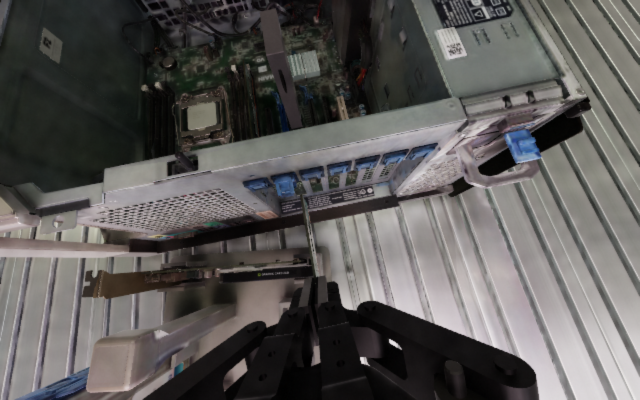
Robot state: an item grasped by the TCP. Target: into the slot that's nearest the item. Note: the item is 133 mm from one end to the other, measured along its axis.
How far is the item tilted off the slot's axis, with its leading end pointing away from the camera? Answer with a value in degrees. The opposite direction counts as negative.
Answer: -1
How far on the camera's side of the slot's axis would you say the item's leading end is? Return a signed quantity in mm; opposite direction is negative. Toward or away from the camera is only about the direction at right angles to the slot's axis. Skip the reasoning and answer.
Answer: 19
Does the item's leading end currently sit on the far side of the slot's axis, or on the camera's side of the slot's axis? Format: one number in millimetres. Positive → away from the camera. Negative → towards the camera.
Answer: -19
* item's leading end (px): [304, 199]
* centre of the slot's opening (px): [283, 82]
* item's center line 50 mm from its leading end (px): [315, 265]
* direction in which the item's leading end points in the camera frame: [-0.18, -0.95, 0.24]
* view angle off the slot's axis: 45°
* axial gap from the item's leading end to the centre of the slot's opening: 134 mm
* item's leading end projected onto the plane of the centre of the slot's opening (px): [280, 65]
